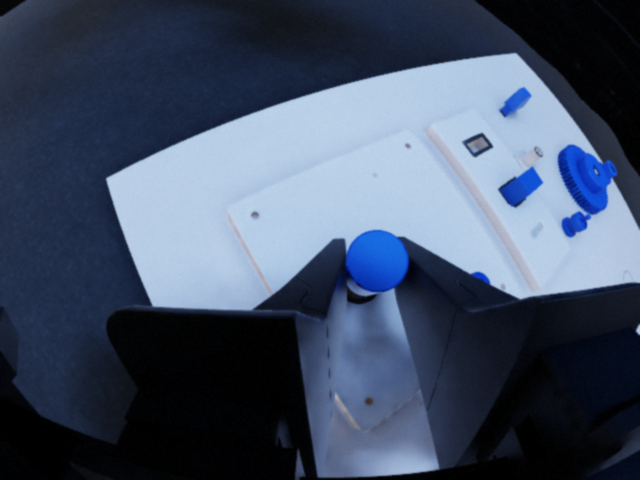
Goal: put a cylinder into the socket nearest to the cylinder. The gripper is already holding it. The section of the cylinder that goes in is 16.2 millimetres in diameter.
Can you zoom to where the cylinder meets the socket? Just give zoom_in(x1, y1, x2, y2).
zoom_in(300, 160, 460, 320)
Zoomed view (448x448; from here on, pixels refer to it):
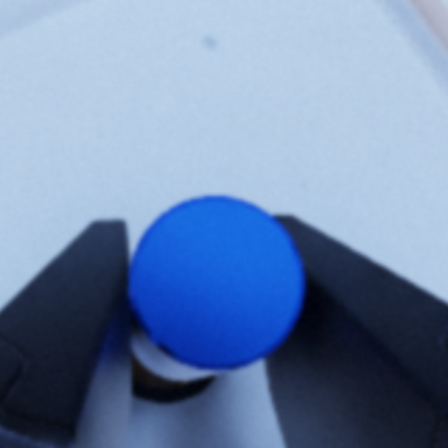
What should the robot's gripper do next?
Swing the cylinder's back end 15° to the right and 9° toward the top of the picture, pivoting on its leading end. Move the cylinder 1.8 mm to the left. Then push it straight in.
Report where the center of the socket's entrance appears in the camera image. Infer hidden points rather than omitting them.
[160, 331]
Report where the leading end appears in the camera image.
[182, 325]
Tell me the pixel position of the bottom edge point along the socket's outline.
[162, 388]
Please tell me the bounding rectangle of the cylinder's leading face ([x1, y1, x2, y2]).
[126, 270, 236, 380]
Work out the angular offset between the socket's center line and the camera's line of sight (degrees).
22°
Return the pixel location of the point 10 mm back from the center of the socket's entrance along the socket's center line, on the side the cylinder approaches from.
[181, 315]
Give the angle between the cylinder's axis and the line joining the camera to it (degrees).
6°
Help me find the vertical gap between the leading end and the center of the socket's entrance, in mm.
4.7 mm
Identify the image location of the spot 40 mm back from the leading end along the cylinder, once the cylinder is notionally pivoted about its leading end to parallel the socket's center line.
[301, 236]
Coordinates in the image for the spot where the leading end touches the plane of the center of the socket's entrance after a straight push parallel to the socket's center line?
[171, 332]
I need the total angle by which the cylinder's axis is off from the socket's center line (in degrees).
18°
